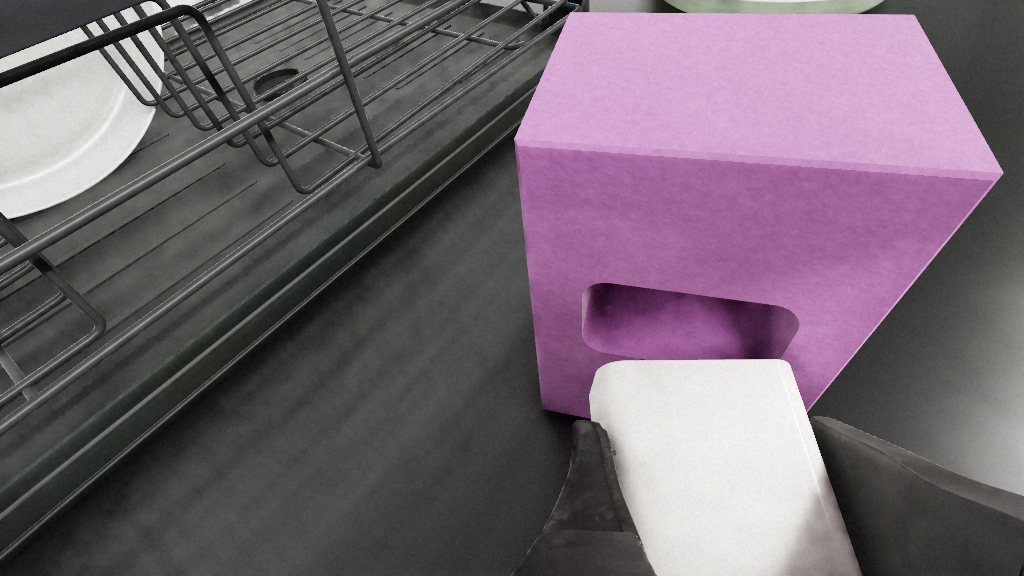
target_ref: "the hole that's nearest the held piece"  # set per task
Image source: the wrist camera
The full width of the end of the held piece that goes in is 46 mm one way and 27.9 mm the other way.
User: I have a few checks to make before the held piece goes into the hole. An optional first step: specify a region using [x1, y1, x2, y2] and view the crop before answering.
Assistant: [520, 86, 1010, 576]
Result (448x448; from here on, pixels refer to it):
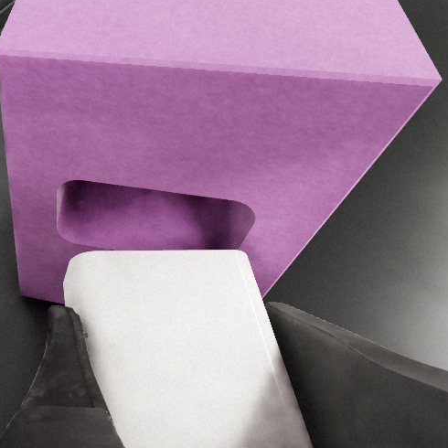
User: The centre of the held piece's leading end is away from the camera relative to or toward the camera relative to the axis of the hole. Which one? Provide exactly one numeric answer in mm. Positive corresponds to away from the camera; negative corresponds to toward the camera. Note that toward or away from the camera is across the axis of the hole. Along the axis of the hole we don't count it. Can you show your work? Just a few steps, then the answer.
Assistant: Leading end at [149, 270], hole at [146, 225]
Gap along the axis ≈ 6.7 mm
Pushed straight in, it lands at [150, 250]
Its miss has a component of 24.9 px away from the camera
Scale that way ≈ 2.06 px/mm
Offset = 24.9 / 2.06 = 12.1 mm
Answer: 12.1
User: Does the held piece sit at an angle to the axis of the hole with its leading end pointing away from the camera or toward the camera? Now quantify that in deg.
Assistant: 9° toward
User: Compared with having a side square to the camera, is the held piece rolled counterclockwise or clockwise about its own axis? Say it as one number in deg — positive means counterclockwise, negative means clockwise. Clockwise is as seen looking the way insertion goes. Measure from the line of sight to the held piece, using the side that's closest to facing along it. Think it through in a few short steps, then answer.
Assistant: Across its leading end, its midline runs from [65, 271] to [232, 270]
Square to the camera, that would run from [67, 281] to [240, 259]
So it's rolled about 19° clockwise
Answer: -19
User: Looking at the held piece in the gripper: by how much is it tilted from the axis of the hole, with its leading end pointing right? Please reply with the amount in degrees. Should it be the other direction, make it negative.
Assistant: -13
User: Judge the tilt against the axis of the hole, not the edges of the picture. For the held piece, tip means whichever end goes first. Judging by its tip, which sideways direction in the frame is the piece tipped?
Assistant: Left
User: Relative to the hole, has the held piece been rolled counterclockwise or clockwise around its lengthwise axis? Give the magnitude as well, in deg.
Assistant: 5° clockwise
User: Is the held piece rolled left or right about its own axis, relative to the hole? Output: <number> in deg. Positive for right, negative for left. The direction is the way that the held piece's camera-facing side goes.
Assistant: 5
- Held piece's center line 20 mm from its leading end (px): [164, 346]
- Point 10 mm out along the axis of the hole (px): [144, 257]
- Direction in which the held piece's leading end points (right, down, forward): [0.00, -0.84, 0.55]
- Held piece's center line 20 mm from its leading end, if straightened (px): [145, 341]
